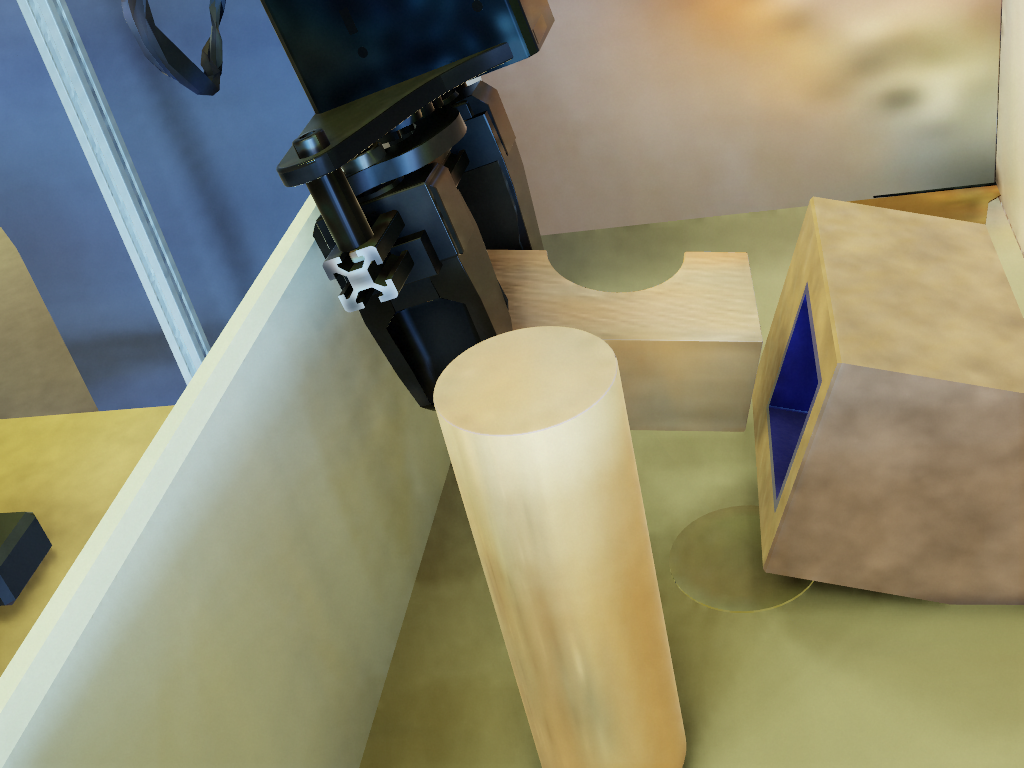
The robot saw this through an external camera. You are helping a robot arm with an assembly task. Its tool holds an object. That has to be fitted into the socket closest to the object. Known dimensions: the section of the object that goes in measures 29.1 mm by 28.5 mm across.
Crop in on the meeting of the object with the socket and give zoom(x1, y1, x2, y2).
zoom(450, 120, 880, 550)
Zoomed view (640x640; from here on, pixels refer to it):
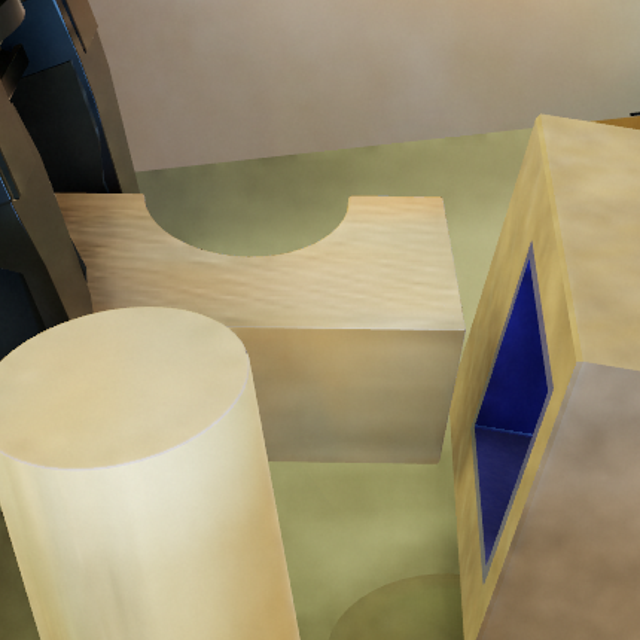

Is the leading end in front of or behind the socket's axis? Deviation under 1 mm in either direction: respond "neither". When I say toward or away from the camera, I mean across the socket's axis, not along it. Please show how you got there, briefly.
Leading end at (441, 330), socket at (507, 410)
Gap along the axis ≈ 8.1 mm
Pushed straight in, it lands at (494, 339)
Its miss has a component of 26.2 px away from the viewer
Scale that way ≈ 1.39 px/mm
Offset = 26.2 / 1.39 = 18.8 mm
=> behind

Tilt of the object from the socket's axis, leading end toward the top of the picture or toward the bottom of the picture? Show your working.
Leading end at (441, 330)
30 mm back along its center line: (242, 328)
If it were straight, that would be at (245, 297)
The difference has a component of 30.9 px toward the bottom of the picture
At about 6.6 px/mm, that's 30.9 / 6.6 = 4.7 mm
Its rear end leans asin(4.7 / 30) = 9° that way, so its leading end points toward the top of the picture
=> up

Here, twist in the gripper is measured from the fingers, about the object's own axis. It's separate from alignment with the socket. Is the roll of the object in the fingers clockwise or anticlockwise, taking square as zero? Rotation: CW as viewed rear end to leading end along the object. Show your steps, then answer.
Across its leading end, its midline runs from (429, 395) to (454, 260)
Square in the fingers, that would run from (432, 411) to (450, 245)
So it's rolled about 16° clockwise
=> clockwise

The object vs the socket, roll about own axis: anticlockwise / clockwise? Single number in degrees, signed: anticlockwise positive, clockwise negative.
-9

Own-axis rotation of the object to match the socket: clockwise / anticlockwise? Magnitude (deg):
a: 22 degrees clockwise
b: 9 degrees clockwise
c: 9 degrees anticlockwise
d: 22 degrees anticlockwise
c

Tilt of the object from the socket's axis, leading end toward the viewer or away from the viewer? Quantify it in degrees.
away, 1 degree
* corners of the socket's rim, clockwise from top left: (529, 258), (548, 391), (486, 567), (474, 426)
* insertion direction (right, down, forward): [0.99, 0.17, -0.03]
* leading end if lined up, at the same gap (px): (450, 401)
